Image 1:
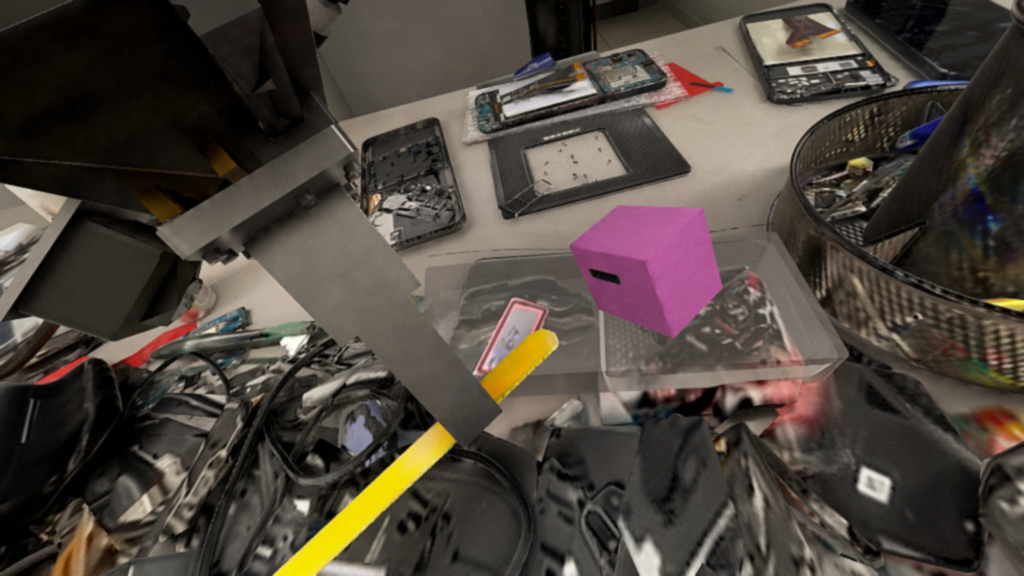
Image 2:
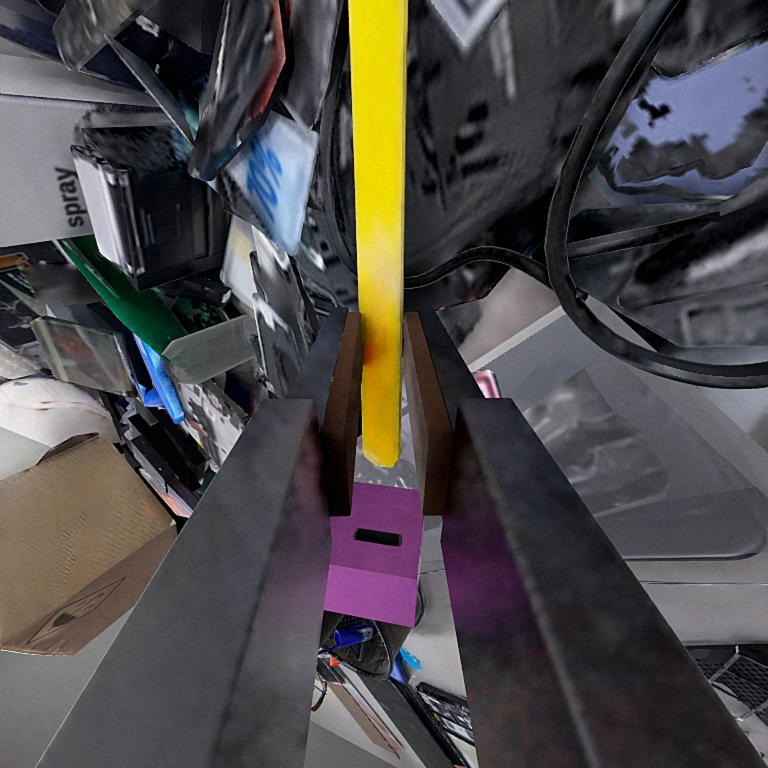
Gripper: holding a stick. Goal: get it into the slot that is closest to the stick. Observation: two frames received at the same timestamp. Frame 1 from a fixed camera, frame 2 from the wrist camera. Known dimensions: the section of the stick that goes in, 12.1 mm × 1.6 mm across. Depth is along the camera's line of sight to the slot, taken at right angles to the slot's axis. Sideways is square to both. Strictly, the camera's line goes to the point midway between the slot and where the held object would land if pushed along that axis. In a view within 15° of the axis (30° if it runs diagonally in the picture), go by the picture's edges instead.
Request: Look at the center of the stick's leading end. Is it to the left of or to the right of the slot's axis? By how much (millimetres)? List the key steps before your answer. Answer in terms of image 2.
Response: Leading end at (380, 466), slot at (377, 537)
Gap along the axis ≈ 28.6 mm
Pushed straight in, it lands at (382, 527)
Its miss has a component of 4.9 px to the right
Scale that way ≈ 2.97 px/mm
Offset = 4.9 / 2.97 = 1.6 mm
=> right, 1.6 mm
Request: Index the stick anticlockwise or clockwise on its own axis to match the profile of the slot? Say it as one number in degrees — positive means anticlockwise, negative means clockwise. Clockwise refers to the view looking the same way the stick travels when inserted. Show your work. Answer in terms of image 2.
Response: Across its leading end, its midline runs from (368, 462) to (392, 470)
Matched to the slot, that would run from (367, 464) to (393, 468)
So it's rolled about 15° clockwise
=> 15
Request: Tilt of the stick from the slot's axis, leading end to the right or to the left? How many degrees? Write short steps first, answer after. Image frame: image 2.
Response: Leading end at (380, 466)
50 mm back along its center line: (377, 302)
If it were straight, that would be at (374, 304)
The difference has a component of 3.3 px to the right
At about 4.45 px/mm, that's 3.3 / 4.45 = 0.7 mm
Its rear end leans asin(0.7 / 50) = 1° that way, so its leading end points to the left
=> left, 1°
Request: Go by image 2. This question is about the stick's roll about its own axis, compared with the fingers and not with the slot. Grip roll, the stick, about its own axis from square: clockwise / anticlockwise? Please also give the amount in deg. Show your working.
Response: Across its leading end, its midline runs from (368, 462) to (392, 470)
Square in the fingers, that would run from (367, 466) to (393, 466)
So it's rolled about 27° clockwise
=> clockwise, 27°
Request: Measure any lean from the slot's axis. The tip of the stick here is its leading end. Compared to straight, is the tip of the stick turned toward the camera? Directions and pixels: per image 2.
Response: Yes
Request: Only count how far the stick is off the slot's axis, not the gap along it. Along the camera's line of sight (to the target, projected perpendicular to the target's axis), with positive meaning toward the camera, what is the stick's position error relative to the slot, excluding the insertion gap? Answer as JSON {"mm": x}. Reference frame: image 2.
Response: {"mm": -3.7}
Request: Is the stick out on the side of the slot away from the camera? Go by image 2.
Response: Yes
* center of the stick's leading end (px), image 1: (553, 331)
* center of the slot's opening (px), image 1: (604, 276)
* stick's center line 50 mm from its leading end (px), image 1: (445, 432)
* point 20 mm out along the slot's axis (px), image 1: (567, 309)
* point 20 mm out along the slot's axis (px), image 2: (375, 496)
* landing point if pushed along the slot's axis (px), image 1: (606, 284)
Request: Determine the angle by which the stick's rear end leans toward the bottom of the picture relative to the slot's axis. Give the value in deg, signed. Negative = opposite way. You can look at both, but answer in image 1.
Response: 1
